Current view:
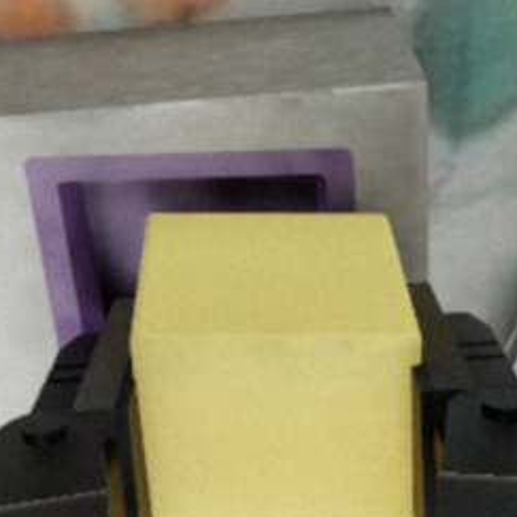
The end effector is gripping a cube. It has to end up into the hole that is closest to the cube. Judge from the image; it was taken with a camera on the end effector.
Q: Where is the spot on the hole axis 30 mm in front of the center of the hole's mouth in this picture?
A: (203,419)
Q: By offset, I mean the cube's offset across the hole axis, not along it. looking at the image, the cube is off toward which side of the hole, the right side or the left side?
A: the right side
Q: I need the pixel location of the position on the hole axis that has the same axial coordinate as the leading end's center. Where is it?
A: (204,302)
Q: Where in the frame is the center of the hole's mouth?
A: (204,290)
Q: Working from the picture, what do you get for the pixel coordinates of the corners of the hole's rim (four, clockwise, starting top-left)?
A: (56,184), (325,161), (337,385), (95,406)
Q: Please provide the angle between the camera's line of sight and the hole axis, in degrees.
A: 34
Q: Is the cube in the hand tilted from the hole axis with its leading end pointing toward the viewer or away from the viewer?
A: Away
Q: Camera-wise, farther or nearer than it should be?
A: Farther
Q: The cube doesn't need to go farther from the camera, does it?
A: No, it doesn't.
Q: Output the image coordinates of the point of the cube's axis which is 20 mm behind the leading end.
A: (276,392)
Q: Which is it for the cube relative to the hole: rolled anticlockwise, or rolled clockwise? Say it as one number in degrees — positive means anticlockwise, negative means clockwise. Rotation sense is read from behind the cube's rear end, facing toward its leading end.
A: -1
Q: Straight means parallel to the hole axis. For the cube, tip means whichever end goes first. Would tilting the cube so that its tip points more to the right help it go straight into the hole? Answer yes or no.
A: no
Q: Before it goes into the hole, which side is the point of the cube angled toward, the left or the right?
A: It's angled toward the right.
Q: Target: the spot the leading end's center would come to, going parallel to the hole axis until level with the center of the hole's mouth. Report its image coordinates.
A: (272,304)
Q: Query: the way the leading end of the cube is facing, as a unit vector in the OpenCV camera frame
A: [0.00, -0.35, 0.94]
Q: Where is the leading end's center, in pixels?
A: (273,316)
